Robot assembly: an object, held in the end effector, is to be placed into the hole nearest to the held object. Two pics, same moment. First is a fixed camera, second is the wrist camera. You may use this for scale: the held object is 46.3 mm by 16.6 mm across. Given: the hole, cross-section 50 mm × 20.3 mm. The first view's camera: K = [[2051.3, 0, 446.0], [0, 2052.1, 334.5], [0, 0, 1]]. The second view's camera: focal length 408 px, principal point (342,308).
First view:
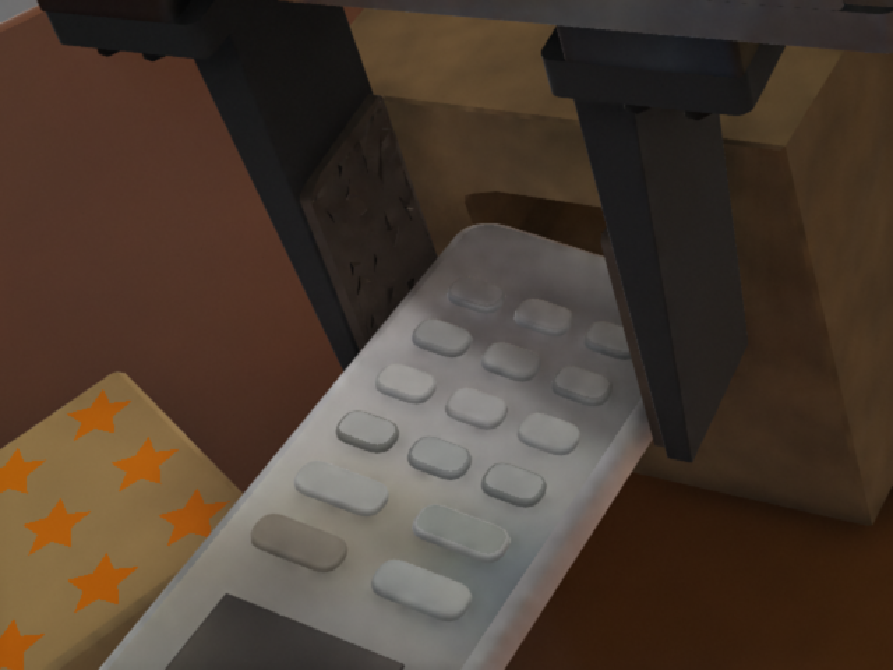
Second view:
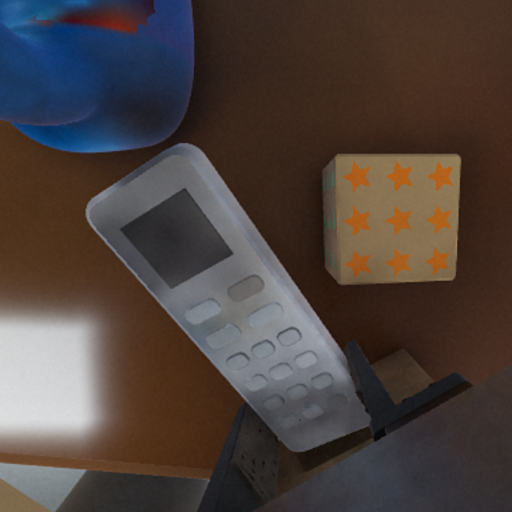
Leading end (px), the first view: (593,281)
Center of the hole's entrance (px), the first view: (598,249)
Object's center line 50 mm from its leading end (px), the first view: (464,457)
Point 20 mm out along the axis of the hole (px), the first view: (543,331)
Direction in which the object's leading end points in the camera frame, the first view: [0.44, -0.56, 0.70]
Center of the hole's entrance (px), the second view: (340,440)
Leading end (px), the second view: (337,429)
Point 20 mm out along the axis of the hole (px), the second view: (321,405)
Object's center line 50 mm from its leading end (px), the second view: (278,354)
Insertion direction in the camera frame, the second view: [0.43, 0.86, 0.26]
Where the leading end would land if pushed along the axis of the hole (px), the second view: (340,435)
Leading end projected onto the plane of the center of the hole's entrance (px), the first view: (602,267)

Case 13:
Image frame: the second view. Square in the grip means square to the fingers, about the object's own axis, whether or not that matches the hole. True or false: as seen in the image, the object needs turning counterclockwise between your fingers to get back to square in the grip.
True

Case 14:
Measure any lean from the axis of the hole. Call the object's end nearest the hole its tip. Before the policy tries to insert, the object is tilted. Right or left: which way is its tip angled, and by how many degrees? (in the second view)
Right, 7.2 degrees

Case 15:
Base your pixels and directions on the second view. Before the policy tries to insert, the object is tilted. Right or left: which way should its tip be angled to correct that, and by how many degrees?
Left, 7.2 degrees

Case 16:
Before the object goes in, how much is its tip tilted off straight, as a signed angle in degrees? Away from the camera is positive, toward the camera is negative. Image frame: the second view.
+10.4°

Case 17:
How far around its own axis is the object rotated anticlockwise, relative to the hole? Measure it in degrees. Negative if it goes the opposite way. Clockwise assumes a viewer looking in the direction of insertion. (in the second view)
-14.7

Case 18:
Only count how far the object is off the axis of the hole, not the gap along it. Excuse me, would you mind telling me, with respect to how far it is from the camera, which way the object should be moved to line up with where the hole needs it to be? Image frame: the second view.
Nearer the camera

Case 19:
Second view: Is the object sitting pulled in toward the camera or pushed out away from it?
Pushed out away from the camera, 4 mm.

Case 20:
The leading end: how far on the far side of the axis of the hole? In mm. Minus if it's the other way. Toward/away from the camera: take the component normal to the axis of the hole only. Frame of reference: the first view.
4

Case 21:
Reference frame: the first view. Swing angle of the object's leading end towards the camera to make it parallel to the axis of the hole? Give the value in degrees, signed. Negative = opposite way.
12.5

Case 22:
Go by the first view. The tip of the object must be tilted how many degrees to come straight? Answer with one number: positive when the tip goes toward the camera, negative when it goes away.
+12.5°
